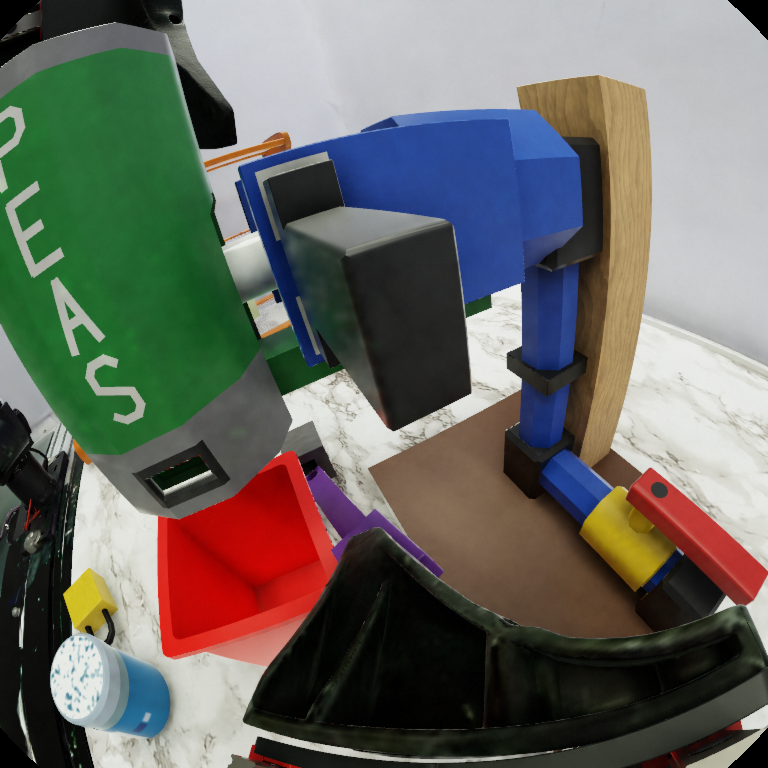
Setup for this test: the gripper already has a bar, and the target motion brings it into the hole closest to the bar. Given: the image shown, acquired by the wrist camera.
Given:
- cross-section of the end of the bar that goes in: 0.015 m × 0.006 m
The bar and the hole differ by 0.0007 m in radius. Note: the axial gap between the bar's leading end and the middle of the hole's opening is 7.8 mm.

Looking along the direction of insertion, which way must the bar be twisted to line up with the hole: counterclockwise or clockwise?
clockwise
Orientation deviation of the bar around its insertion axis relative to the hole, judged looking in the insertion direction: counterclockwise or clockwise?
counterclockwise
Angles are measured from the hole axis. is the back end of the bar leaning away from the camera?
no
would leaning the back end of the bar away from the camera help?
yes
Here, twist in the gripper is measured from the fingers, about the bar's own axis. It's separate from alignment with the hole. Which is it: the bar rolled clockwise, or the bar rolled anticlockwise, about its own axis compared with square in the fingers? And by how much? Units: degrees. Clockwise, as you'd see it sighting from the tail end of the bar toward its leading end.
Clockwise, 1 degree
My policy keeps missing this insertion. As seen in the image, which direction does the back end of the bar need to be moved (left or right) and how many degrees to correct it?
Left, 8 degrees
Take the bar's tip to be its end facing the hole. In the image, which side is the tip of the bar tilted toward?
Left
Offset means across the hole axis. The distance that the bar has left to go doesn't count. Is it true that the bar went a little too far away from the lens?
Yes
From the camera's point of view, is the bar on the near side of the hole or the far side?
The far side.
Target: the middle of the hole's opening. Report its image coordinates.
(305, 468)
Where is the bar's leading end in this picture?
(311, 474)
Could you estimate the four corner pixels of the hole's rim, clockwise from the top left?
(292, 468), (314, 458), (318, 467), (297, 477)
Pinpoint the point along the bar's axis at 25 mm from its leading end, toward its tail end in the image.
(321, 487)
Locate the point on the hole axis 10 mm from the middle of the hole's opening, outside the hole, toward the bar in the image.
(307, 474)
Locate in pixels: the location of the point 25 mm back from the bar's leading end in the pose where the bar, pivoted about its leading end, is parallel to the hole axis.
(317, 492)
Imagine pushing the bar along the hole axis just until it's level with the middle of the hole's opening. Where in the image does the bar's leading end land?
(310, 469)
